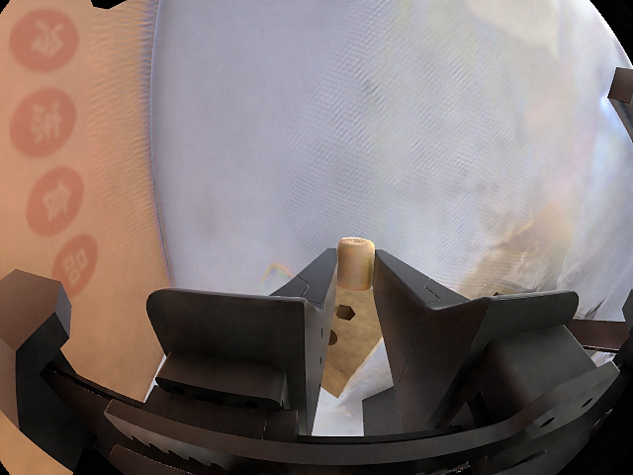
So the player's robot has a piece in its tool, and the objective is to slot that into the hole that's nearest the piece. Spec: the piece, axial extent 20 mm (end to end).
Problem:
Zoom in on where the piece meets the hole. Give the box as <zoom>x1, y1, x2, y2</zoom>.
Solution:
<zoom>250, 250, 420, 420</zoom>
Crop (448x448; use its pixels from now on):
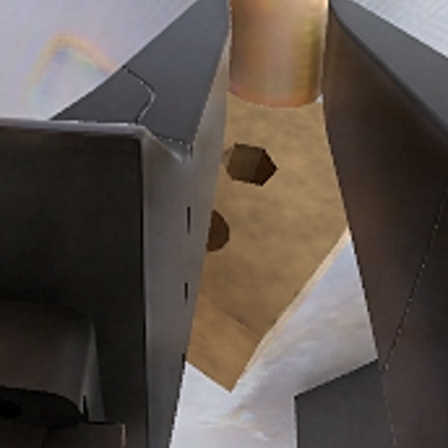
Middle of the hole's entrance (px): (187, 222)
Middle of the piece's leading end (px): (270, 89)
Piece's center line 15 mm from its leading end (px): (277, 4)
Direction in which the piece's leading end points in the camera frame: [-0.01, 0.93, 0.36]
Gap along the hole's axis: 35.1 mm
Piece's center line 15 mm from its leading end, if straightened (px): (295, 14)
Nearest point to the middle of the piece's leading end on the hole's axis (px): (228, 87)
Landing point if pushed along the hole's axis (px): (223, 222)
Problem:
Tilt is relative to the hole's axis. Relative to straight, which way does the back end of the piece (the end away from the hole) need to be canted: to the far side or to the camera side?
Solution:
Camera side
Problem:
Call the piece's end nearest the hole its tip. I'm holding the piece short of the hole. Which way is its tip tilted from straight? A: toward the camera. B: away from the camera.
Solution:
A
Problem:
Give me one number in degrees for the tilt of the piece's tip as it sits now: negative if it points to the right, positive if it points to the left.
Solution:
-12°
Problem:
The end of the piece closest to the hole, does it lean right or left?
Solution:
It leans right.
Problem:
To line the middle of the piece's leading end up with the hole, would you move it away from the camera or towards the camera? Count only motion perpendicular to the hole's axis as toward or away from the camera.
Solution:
Towards
